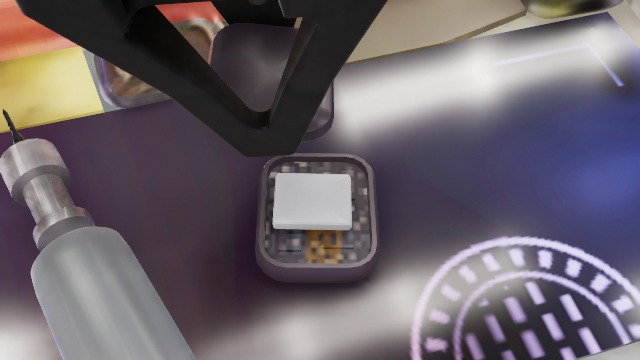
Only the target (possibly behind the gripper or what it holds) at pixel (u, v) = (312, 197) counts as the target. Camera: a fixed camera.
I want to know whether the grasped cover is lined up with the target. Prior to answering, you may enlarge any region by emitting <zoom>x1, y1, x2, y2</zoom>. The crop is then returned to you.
<zoom>110, 10, 400, 300</zoom>
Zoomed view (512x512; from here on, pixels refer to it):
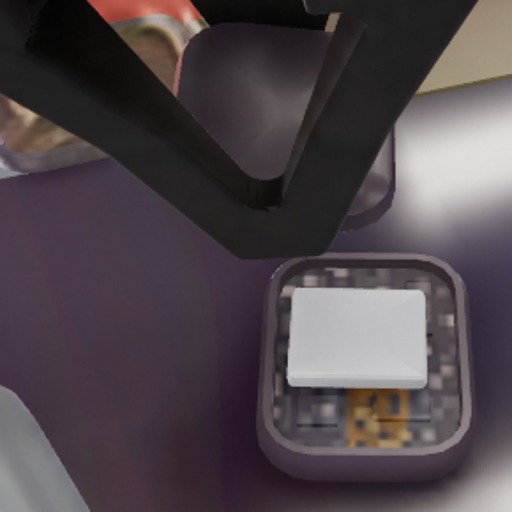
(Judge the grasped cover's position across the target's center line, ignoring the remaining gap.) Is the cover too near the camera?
No
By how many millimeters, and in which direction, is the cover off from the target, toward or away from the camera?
16.4 mm away from the camera
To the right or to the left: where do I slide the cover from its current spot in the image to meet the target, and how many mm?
To the right, 11.9 mm
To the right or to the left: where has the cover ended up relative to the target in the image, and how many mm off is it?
To the left, 11.9 mm
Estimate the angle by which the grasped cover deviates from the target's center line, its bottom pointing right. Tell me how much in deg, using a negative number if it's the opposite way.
-6.3
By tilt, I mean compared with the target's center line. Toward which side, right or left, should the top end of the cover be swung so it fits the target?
left
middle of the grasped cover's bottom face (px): [282, 128]
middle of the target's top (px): [358, 331]
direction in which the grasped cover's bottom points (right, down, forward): [-0.13, 0.59, 0.80]
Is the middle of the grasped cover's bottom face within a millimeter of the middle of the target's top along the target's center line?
no
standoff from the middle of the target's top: 33.6 mm
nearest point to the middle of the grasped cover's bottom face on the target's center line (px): [360, 203]
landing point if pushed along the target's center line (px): [290, 259]
